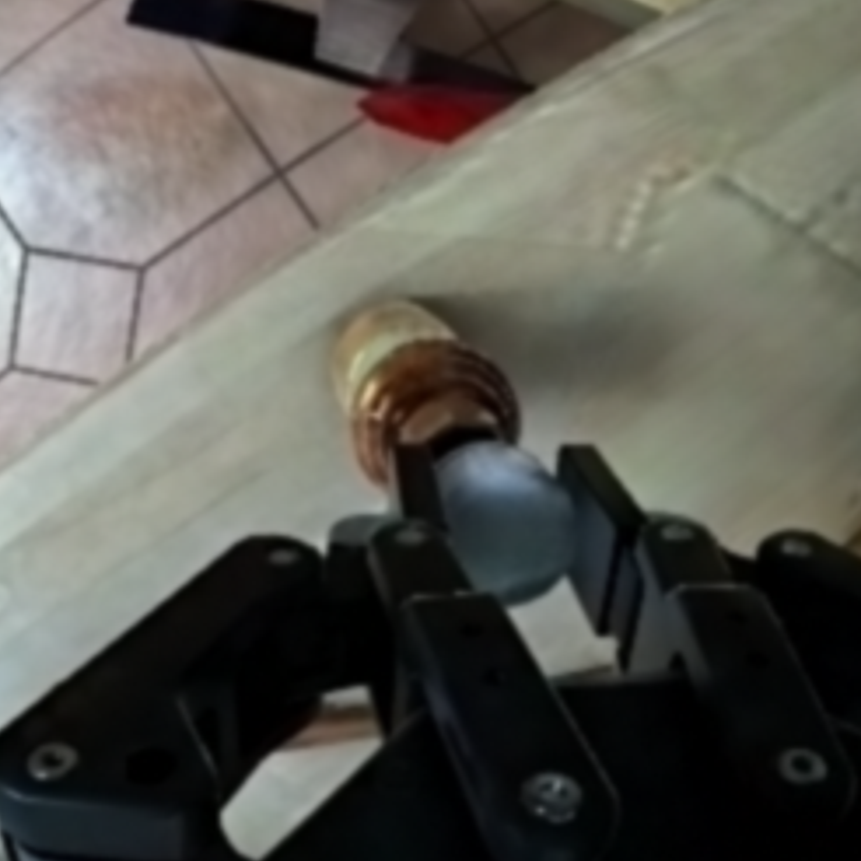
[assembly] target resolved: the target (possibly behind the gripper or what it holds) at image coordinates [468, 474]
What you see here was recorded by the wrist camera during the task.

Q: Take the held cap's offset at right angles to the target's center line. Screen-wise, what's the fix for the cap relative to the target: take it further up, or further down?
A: Take it further up on the screen.
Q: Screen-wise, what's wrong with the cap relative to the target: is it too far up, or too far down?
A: It's too far down on the screen.
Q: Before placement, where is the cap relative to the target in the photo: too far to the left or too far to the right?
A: It's too far to the right.
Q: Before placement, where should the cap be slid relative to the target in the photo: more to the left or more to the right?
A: It should be slid more to the left.
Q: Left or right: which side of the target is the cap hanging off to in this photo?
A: right
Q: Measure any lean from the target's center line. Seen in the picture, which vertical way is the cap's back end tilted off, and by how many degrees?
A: Up, 6°
